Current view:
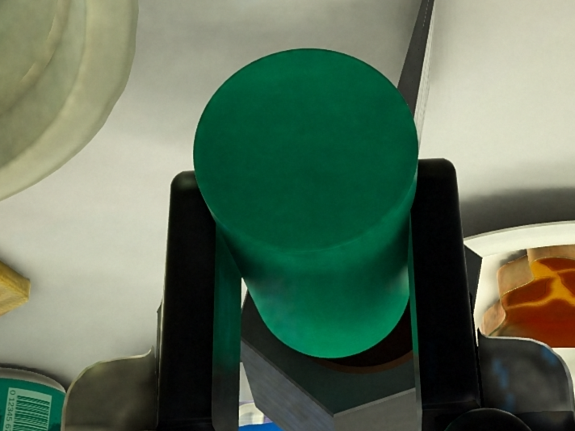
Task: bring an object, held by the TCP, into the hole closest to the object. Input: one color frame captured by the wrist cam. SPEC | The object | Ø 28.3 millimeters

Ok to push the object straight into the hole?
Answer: No. Swing the object's rear end 11° farther from the camera, pivoting on its leading end. Shift the object 5 mm right and 3 mm farther from the camera. Then slide it straight in.
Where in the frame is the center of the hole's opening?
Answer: [361, 293]
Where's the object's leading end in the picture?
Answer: [332, 281]
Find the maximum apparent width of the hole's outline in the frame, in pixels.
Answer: 158
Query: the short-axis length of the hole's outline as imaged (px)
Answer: 140
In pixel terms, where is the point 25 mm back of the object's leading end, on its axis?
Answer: [323, 236]
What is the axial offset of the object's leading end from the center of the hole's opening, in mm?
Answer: 12
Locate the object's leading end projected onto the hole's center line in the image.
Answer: [360, 263]
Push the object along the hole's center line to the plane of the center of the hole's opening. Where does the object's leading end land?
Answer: [334, 311]
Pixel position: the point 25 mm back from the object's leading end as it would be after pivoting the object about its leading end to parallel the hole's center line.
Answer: [326, 209]
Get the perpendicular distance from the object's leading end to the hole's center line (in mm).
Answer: 6
